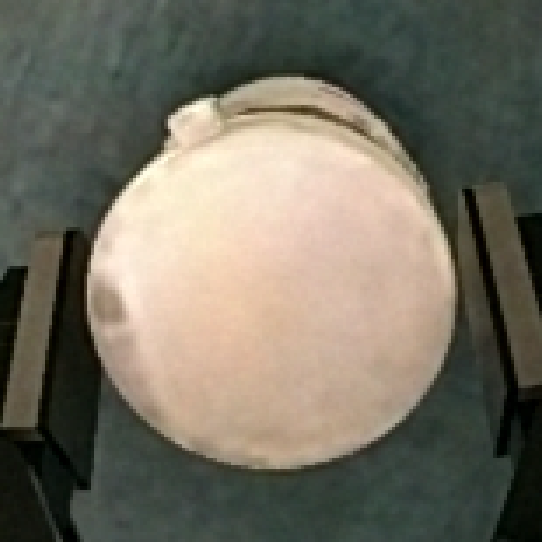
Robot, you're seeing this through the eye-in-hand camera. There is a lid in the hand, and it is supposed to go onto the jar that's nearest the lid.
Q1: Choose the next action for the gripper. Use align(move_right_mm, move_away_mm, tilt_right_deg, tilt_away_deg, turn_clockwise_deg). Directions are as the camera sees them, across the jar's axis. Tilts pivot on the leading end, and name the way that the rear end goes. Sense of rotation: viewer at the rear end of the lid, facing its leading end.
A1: align(0.7, -2.5, 2, 2, 0)
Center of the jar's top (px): (281, 248)
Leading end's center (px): (274, 280)
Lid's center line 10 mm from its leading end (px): (271, 300)
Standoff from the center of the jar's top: 9.4 mm
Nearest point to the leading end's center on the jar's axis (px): (280, 266)
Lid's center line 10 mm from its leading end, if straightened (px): (272, 302)
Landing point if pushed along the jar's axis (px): (276, 262)
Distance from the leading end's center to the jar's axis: 2.6 mm
